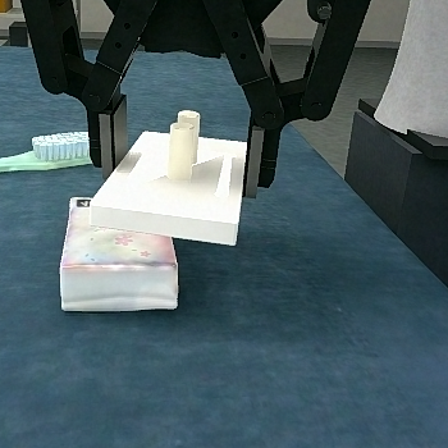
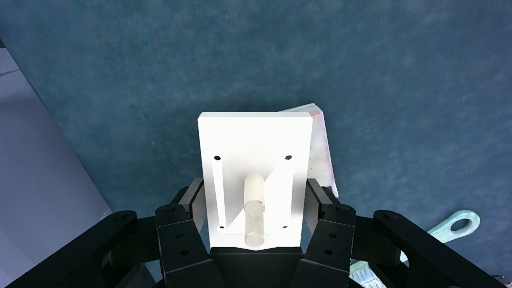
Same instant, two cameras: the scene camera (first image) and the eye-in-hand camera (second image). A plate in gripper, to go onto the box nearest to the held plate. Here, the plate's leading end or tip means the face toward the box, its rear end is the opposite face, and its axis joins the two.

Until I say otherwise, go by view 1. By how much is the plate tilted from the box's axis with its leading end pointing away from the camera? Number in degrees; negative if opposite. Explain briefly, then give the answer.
If it were straight, the plate would be seen about 67° from end-on
It's seen about 66° from end-on
Its rear end leans 67 - 66 = 1° nearer to the camera, so its leading end points further from the camera
So: 1
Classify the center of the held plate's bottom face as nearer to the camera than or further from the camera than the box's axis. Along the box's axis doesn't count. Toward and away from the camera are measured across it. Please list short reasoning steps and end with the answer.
View 1: leading end at (180, 187), box at (118, 226)
View 2: leading end at (255, 187), box at (296, 167)
Let g be the gap along the axis, d the offset away from view 1's camera, and s the offset to the right in view 1
s ≈ 29.8 mm
In view 1 it looks 18.3 mm out along the axis: 0.89 g + 0.46 d - 0.03 s = 18.3
In view 2 it looks 3.8 mm out along the axis: 0.53 g + 0.84 d - 0.13 s = 3.8
Solving: g = 25.0 mm, d = -6.6 mm
So: nearer
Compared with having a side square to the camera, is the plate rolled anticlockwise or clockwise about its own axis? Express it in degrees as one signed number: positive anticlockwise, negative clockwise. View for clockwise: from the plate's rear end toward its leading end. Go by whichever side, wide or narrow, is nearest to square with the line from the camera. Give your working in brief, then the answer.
Across its leading end, its midline runs from (120, 180) to (242, 195)
Square to the camera, that would run from (118, 183) to (242, 191)
So it's rolled about 8° clockwise
So: -8
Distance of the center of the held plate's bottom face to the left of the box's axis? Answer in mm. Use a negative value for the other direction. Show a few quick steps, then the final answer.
Leading end at (180, 187), box at (118, 226)
Gap along the axis ≈ 24.8 mm
Pushed straight on, it lands at (178, 233)
Its miss has a component of 60.0 px to the right
Scale that way ≈ 2.01 px/mm
Offset = 60.0 / 2.01 = 29.9 mm
So: -29.9
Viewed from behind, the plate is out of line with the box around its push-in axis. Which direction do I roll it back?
Counterclockwise
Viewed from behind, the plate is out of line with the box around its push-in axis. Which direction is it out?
Clockwise
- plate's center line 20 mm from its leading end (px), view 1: (183, 148)
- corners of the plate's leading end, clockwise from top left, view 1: (143, 147), (247, 159), (235, 246), (88, 226)
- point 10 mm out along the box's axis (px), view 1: (118, 208)
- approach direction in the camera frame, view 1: [-0.04, 0.95, 0.31]
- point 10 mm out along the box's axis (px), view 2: (298, 174)
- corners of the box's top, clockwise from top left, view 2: (247, 131), (324, 110), (338, 198), (273, 214)
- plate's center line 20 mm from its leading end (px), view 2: (255, 207)
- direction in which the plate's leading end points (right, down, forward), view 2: [-0.01, -0.41, 0.91]
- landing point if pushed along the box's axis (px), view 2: (254, 167)
